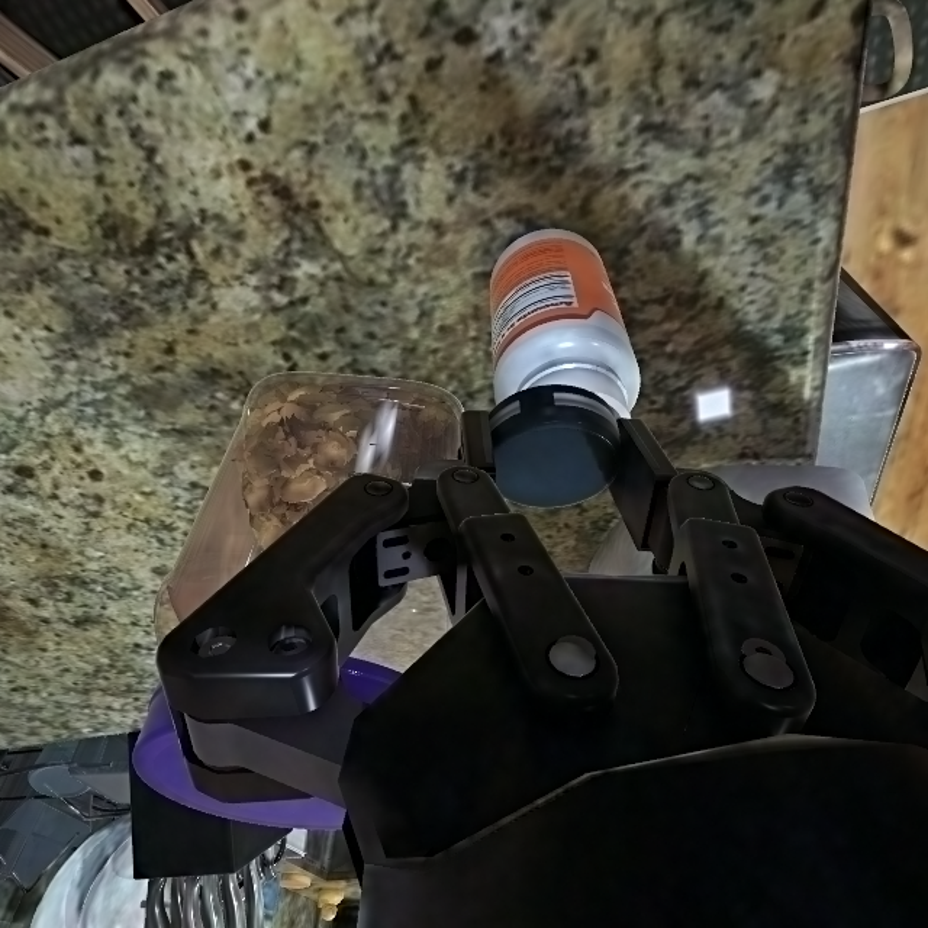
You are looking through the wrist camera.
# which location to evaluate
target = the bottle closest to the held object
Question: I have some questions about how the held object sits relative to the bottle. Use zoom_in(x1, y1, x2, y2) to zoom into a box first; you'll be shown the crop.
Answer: zoom_in(380, 150, 740, 510)
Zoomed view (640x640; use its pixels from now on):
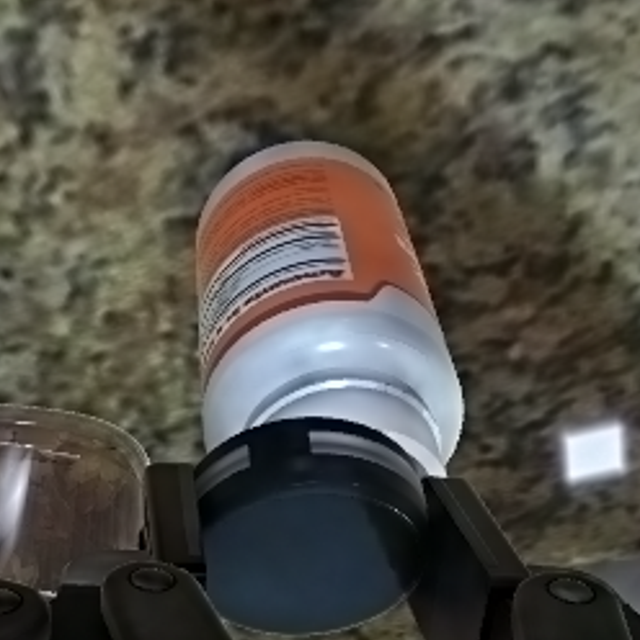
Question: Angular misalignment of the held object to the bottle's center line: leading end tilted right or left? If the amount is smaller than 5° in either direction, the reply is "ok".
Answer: ok
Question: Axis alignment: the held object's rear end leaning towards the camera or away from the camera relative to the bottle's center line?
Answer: Away
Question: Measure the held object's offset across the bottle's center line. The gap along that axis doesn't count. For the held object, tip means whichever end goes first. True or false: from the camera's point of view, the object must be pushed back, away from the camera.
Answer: True
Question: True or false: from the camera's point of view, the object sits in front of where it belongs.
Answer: True
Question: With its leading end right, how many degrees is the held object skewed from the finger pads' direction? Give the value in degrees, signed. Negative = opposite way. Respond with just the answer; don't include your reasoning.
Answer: 0
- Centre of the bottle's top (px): [346, 508]
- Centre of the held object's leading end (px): [299, 502]
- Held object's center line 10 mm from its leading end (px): [305, 548]
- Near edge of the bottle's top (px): [335, 428]
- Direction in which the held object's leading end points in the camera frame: [0.00, -0.77, 0.64]
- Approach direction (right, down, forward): [0.01, -0.69, 0.72]
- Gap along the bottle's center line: 11.9 mm
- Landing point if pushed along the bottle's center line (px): [293, 456]
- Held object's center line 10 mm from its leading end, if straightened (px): [305, 543]
